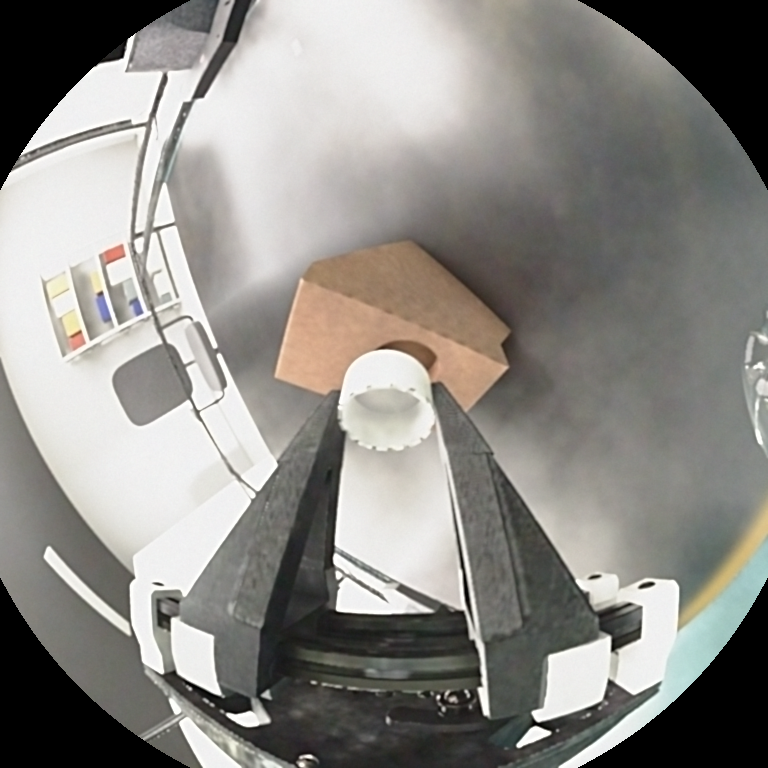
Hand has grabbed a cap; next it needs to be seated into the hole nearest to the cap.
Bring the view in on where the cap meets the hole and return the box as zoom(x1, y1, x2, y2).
zoom(300, 260, 490, 450)
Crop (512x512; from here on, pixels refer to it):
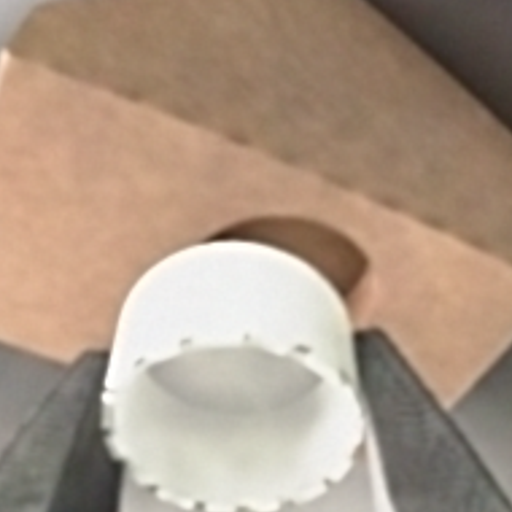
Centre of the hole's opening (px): (279, 294)
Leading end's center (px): (236, 332)
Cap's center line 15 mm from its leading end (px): (232, 414)
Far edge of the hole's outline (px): (275, 363)
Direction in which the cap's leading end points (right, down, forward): [0.04, -0.65, 0.76]
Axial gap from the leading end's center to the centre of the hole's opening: 0.0194 m
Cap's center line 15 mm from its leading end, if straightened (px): (231, 420)
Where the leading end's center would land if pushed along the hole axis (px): (242, 243)

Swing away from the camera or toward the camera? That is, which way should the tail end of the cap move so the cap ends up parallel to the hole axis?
Away

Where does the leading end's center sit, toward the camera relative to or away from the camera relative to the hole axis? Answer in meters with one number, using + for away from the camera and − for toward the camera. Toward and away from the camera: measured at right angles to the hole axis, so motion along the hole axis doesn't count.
-0.0100
